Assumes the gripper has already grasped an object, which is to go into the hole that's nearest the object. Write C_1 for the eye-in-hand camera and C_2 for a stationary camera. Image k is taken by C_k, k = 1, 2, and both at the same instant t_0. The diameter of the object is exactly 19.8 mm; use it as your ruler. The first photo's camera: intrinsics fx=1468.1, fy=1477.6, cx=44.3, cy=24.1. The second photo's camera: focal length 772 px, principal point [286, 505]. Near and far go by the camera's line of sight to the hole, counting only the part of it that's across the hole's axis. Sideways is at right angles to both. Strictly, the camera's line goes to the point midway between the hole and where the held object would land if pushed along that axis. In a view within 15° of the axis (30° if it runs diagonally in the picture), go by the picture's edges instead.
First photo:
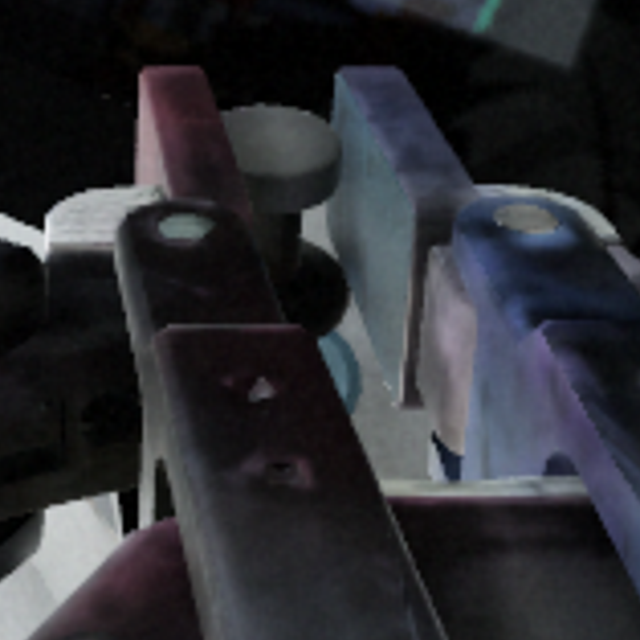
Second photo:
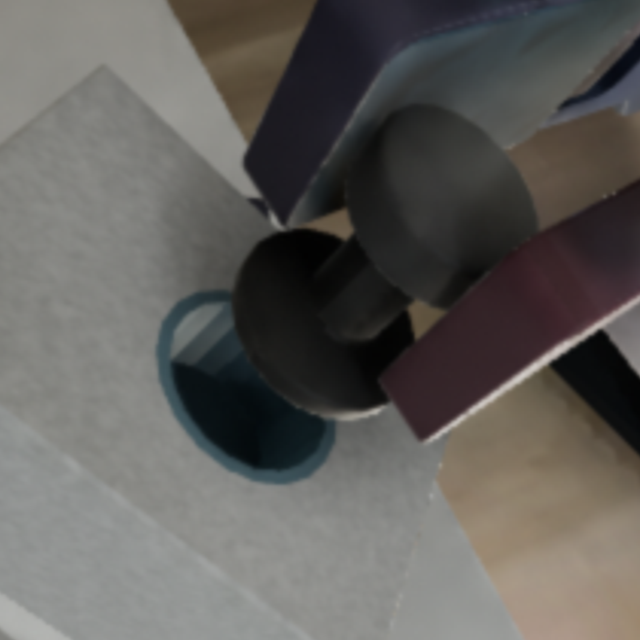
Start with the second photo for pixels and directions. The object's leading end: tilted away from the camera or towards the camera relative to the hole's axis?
away
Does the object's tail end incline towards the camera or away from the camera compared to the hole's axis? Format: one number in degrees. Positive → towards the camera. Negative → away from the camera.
8
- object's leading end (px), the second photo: [318, 330]
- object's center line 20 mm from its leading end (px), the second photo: [449, 203]
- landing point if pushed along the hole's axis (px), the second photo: [251, 387]
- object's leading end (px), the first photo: [263, 298]
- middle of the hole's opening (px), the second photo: [253, 384]
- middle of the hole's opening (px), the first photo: [262, 372]
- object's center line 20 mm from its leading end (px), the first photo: [269, 153]
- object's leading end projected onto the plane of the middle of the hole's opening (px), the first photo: [260, 369]
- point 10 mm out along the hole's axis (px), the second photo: [307, 339]
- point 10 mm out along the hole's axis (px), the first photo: [264, 314]
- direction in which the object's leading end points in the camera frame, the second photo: [-0.47, 0.31, 0.82]
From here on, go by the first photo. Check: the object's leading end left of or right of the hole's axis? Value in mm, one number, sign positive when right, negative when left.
-0.3
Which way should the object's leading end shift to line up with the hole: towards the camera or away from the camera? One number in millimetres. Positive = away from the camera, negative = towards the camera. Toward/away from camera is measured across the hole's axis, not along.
-0.4
